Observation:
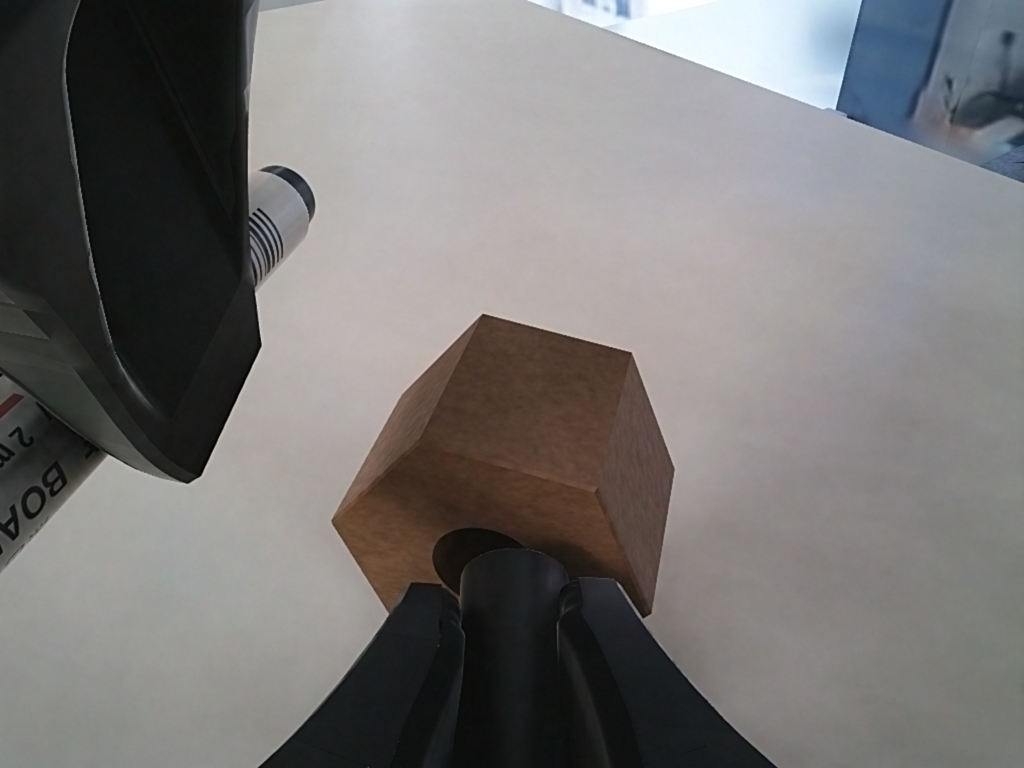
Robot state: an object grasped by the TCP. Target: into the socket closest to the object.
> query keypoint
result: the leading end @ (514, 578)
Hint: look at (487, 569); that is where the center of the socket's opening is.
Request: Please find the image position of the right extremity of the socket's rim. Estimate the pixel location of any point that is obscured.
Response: (541, 588)

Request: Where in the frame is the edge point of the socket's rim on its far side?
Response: (476, 603)

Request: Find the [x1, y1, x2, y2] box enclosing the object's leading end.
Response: [460, 547, 568, 607]

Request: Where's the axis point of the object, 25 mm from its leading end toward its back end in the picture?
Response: (512, 763)

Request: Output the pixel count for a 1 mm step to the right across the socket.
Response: 6.9

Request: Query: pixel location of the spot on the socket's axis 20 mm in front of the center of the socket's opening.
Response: (446, 684)

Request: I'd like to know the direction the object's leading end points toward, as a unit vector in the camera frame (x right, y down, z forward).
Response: [0.01, -0.70, 0.71]

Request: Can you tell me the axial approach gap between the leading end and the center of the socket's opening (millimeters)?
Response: 6 mm

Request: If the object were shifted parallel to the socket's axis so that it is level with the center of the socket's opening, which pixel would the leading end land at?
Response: (525, 546)

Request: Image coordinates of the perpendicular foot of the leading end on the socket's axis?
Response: (475, 601)

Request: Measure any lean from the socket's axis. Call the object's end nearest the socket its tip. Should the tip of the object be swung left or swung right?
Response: It should be swung right.

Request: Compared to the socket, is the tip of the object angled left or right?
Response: Left.

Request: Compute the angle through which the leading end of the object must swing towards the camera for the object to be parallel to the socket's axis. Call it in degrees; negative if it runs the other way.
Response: -5

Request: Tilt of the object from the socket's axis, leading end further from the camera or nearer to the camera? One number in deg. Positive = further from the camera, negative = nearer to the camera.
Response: -5

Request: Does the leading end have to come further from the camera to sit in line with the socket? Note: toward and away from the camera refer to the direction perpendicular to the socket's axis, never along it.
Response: yes

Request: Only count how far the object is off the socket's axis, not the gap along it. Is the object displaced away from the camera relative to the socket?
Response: No
